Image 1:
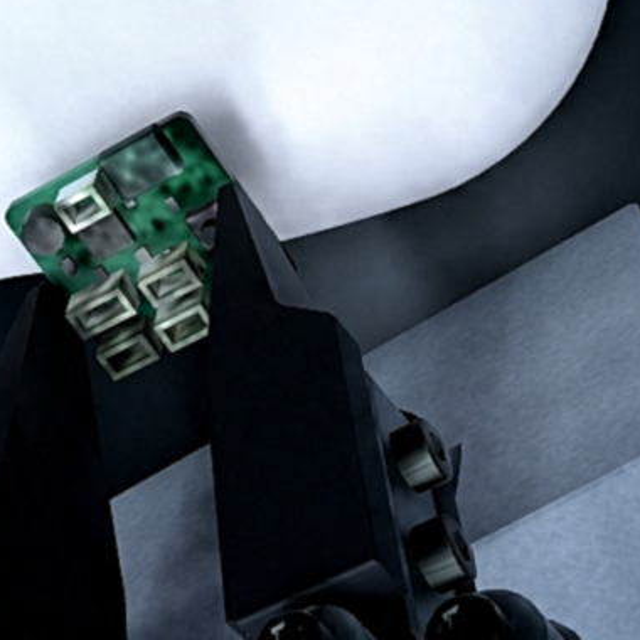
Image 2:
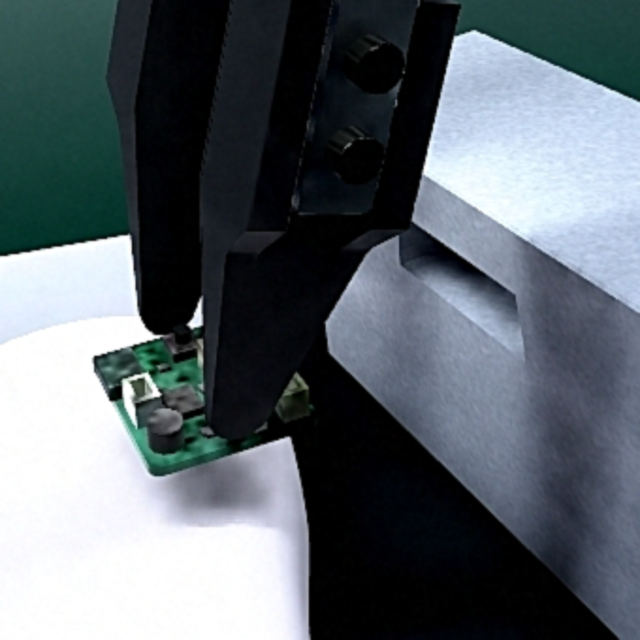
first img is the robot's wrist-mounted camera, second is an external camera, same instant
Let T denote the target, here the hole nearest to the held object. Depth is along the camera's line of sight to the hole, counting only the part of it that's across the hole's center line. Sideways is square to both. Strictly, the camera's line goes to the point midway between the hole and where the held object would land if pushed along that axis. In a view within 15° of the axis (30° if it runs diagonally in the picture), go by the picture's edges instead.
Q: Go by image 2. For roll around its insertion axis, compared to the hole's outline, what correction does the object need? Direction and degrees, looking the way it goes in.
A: Counterclockwise 2°
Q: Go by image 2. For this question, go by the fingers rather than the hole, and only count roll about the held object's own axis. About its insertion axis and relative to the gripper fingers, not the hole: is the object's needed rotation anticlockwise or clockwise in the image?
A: anticlockwise
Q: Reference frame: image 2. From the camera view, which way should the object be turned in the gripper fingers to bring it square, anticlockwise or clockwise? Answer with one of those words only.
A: anticlockwise
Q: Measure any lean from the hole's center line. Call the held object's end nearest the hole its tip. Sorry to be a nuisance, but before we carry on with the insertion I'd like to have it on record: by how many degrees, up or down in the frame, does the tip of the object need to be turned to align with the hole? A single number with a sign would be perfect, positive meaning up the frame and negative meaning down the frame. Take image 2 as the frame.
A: +5°
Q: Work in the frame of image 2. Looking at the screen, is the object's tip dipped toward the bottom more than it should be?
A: Yes
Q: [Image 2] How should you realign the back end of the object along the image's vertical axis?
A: Tilt it down
